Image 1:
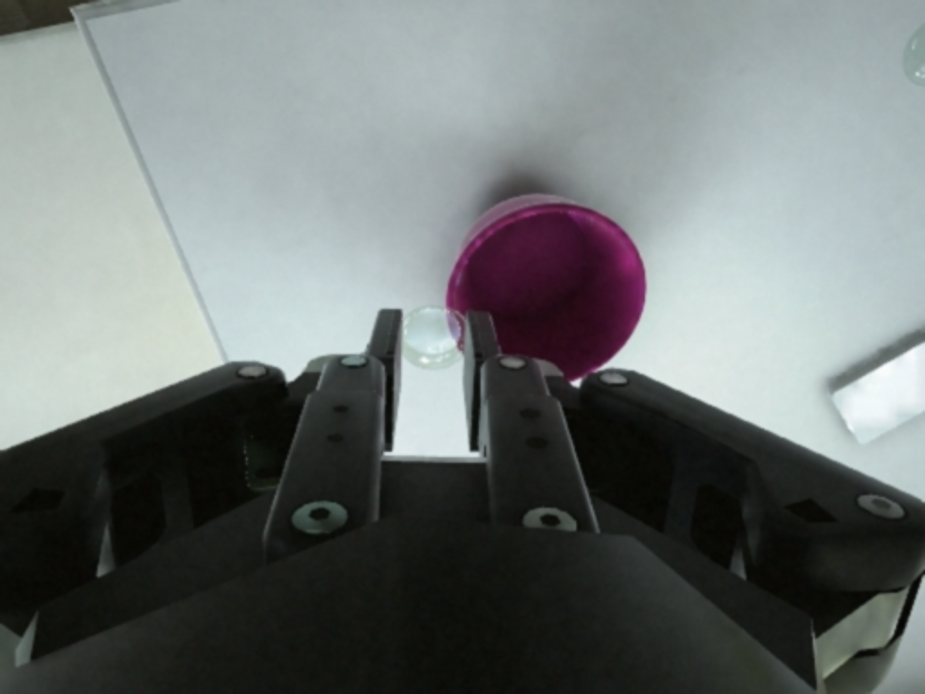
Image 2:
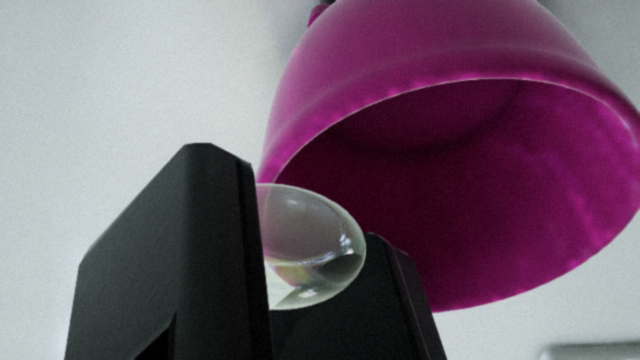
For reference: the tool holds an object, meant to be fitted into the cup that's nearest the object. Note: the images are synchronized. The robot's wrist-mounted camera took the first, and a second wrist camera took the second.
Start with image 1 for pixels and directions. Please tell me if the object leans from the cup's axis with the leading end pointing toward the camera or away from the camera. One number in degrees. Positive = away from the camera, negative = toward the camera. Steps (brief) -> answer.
Leading end at (433, 331)
10 mm back along its center line: (432, 354)
If it were straight, that would be at (435, 351)
The difference has a component of 2.7 px away from the camera
At about 3.5 px/mm, that's 2.7 / 3.5 = 0.8 mm
Its back end leans asin(0.8 / 10) = 5° that way, so its leading end points toward the camera
Answer: -5
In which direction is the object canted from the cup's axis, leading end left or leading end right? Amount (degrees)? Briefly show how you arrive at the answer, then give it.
Leading end at (433, 331)
10 mm back along its center line: (432, 354)
If it were straight, that would be at (435, 351)
The difference has a component of 3.7 px left
At about 4.01 px/mm, that's 3.7 / 4.01 = 0.9 mm
Its back end leans asin(0.9 / 10) = 5° that way, so its leading end points right
Answer: right, 5 degrees
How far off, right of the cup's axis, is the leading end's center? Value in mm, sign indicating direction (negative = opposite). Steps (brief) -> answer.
Leading end at (433, 331), cup at (547, 303)
Gap along the axis ≈ 15.5 mm
Pushed straight in, it lands at (430, 305)
Its miss has a component of 112.8 px left
Scale that way ≈ 3.53 px/mm
Offset = 112.8 / 3.53 = 32.0 mm
Answer: -32.0
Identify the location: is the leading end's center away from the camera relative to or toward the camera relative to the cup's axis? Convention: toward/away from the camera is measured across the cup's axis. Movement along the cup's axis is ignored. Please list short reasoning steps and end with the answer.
Image 1: leading end at (433, 331), cup at (547, 303)
Image 2: leading end at (273, 227), cup at (449, 218)
Let g be the gap along the axis, d the offset away from image 1's camera, and s the offset to the right in image 1
s ≈ -32.0 mm
In image 1 it looks -6.2 mm out along the axis: 0.49 g + 0.86 d + 0.15 s = -6.2
In image 2 it looks -3.2 mm out along the axis: 0.83 g + 0.43 d + 0.36 s = -3.2
Solving: g = 15.4 mm, d = -10.4 mm
Answer: toward
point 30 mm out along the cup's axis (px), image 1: (572, 357)
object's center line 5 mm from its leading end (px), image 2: (269, 268)
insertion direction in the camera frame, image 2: [-0.08, -0.77, 0.63]
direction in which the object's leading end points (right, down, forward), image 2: [0.04, -0.79, 0.61]
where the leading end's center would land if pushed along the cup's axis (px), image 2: (269, 121)
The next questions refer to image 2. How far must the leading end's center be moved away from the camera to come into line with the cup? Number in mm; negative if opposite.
25.9
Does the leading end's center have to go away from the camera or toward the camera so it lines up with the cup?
away
